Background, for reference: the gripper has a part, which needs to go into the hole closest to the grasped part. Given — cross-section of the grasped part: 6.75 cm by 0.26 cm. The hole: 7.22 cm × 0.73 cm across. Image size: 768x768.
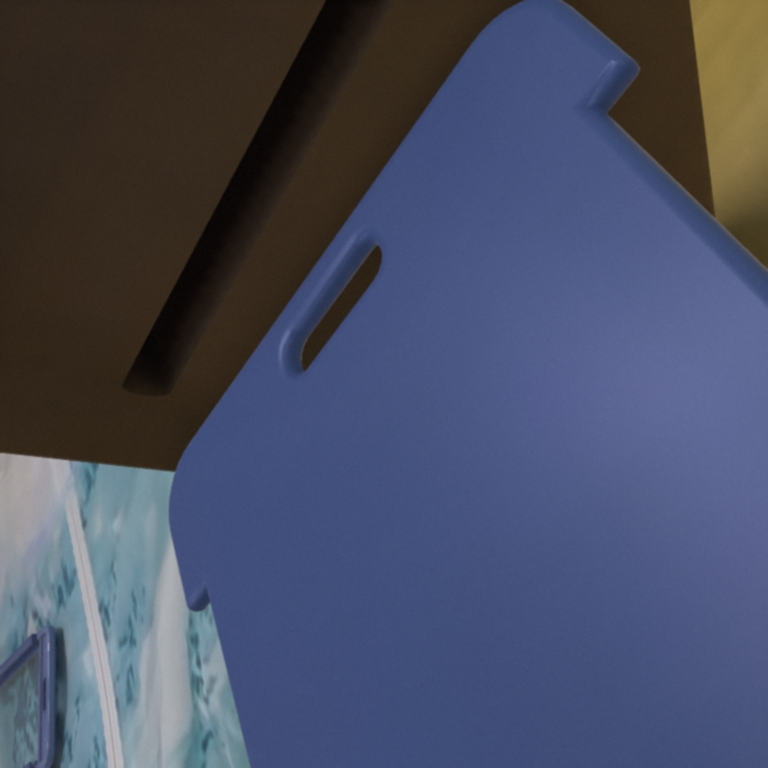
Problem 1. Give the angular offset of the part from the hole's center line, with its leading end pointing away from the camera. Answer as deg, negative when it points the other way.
2
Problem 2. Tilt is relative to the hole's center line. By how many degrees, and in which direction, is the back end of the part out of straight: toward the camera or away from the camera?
2°, toward the camera
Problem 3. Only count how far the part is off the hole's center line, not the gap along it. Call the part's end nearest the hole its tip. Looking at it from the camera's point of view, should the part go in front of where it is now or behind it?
behind
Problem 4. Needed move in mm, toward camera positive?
-6 mm
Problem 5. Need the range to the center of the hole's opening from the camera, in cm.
11.6 cm
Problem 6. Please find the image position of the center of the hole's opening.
(256, 189)
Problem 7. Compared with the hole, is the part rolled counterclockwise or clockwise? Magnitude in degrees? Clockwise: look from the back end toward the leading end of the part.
4° clockwise
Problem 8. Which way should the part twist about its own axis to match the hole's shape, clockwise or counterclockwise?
counterclockwise
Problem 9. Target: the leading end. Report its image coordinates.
(320, 269)
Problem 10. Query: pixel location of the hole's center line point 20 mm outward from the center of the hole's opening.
(302, 291)
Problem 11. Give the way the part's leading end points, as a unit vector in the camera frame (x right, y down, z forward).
[-0.33, -0.67, 0.66]
